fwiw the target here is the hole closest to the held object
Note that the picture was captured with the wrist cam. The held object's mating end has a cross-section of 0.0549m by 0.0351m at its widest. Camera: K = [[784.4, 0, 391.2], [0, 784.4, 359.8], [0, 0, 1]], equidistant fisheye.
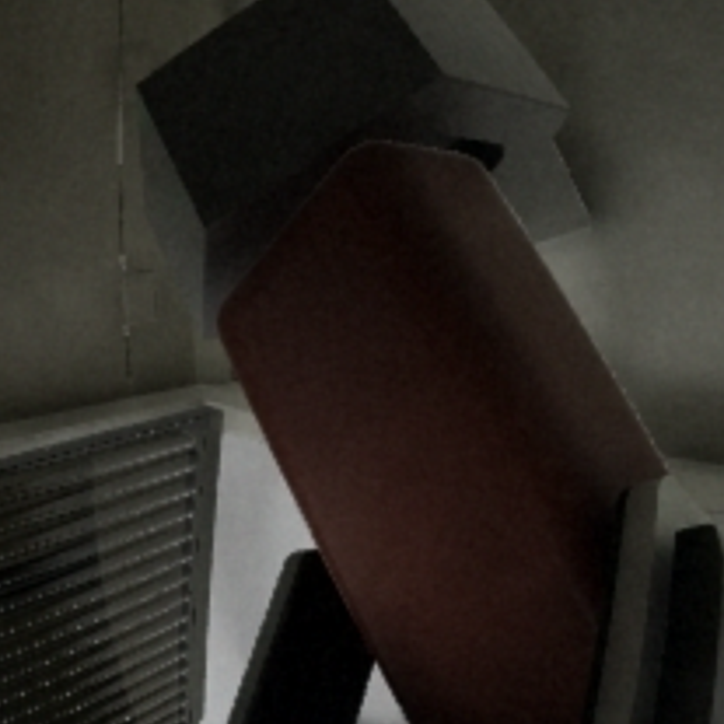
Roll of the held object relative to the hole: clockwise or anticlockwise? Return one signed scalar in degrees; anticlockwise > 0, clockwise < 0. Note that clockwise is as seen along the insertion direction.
1
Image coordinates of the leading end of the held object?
(332, 226)
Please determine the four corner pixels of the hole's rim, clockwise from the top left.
(416, 130), (518, 146), (361, 293), (252, 307)
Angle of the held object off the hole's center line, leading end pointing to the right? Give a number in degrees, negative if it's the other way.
1
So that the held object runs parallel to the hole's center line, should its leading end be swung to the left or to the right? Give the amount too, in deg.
left, 1 degree
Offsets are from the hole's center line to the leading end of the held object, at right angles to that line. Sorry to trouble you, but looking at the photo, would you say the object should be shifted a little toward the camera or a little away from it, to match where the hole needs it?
away
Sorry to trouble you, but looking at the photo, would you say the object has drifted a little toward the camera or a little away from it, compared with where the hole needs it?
toward
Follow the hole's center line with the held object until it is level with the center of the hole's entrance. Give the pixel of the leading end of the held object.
(325, 215)
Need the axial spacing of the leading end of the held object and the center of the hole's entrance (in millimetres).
3 mm
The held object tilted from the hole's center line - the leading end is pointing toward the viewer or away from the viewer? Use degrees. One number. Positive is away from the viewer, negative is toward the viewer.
3
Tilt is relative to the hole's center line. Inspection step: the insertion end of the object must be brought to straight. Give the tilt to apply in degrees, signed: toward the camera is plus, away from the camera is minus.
3°
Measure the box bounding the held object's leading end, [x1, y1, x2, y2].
[212, 131, 460, 304]
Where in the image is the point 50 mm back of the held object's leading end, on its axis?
(461, 464)
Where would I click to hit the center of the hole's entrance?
(384, 225)
